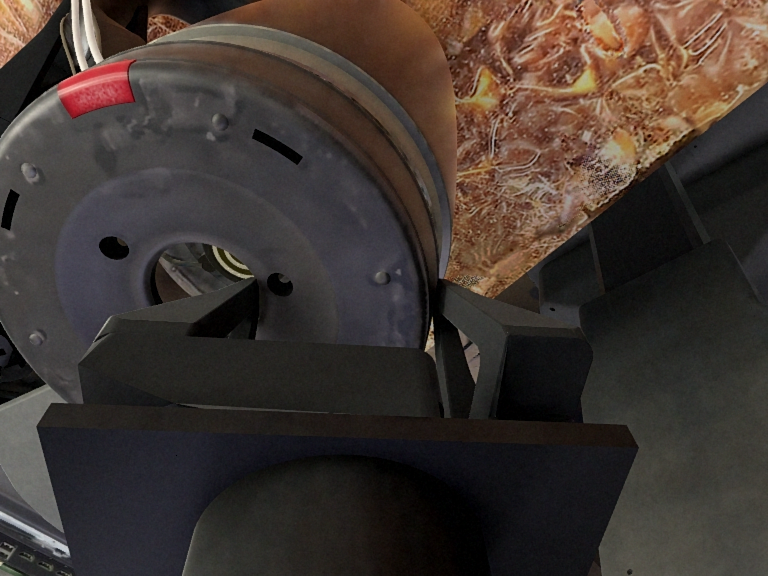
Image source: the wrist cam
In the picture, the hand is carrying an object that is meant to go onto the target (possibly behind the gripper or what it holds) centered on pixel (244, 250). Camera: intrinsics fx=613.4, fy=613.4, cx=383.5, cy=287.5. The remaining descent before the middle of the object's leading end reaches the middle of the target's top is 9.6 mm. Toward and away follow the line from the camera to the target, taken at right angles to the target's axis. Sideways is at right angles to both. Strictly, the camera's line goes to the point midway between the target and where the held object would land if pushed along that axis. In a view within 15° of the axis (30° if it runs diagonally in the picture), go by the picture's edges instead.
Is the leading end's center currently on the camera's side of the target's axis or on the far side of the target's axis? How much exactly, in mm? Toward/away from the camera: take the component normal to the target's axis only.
Far side, 3 mm

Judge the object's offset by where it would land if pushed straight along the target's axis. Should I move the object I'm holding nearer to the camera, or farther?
I should move it nearer.

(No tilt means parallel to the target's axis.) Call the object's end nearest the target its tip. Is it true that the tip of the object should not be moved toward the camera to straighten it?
No

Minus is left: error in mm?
-2 mm

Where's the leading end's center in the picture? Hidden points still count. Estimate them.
(227, 265)

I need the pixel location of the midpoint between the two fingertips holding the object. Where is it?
(347, 295)

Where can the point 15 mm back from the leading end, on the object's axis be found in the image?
(212, 285)

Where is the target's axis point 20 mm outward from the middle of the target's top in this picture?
(224, 279)

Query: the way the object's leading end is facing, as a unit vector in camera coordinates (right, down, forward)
[0.12, -0.49, 0.86]

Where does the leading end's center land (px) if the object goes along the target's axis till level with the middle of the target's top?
(237, 252)
